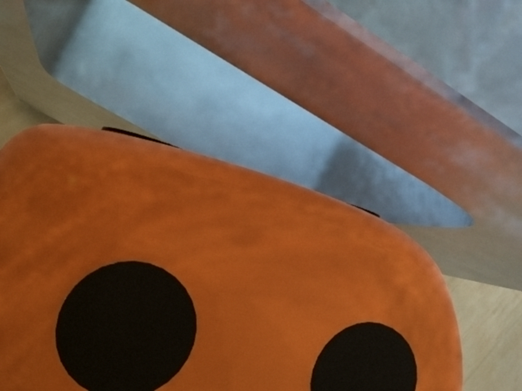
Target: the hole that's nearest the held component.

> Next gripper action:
Swing the held component's tail end 10° to the left and 4° toward the viewer, pivoting on its leading end. Shift the held component 5.5 mm to the left and 5.8 mm away from the viewer. Then slide it straight in.
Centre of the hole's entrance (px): (219, 134)
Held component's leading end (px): (228, 176)
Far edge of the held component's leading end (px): (218, 185)
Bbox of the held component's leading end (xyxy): [53, 115, 399, 225]
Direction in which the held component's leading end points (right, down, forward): [0.28, -0.96, 0.07]
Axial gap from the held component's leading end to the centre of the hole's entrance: 8.1 mm
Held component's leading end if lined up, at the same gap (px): (202, 168)
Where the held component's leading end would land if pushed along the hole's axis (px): (245, 141)
